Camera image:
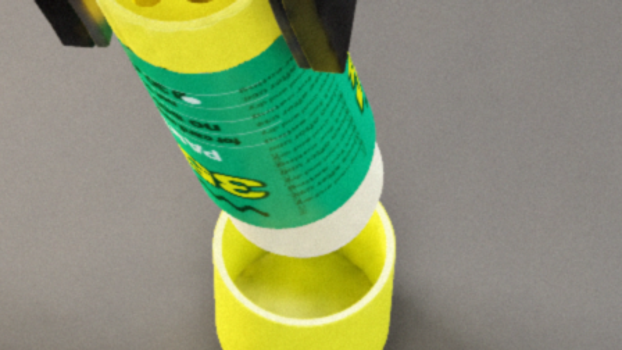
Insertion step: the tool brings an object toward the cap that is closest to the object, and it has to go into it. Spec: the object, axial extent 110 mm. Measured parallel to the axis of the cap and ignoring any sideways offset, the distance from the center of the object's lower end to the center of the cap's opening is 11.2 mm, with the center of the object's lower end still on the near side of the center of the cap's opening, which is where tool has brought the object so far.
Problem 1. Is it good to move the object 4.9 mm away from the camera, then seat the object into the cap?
Not yet. That move goes the wrong way. Swing the object's upper end 9.3 degrees right and 10.4 degrees away from the camera, pivoting on its lower end. Move the object 4.9 mm toward the camera. Then push it straight in.
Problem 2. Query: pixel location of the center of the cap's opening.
(304, 245)
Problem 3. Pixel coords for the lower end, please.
(306, 187)
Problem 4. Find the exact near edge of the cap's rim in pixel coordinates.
(302, 319)
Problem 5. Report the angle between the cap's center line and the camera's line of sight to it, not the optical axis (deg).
28.1 degrees
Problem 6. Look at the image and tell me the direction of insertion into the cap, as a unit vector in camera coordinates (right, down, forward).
[0.00, 0.47, 0.88]
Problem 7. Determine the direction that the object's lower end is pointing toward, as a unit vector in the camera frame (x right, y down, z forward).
[0.17, 0.30, 0.94]
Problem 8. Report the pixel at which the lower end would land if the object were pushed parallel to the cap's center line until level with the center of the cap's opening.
(305, 220)
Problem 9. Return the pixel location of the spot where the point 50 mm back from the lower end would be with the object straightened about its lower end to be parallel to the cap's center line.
(309, 28)
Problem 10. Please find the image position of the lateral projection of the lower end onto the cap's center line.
(304, 213)
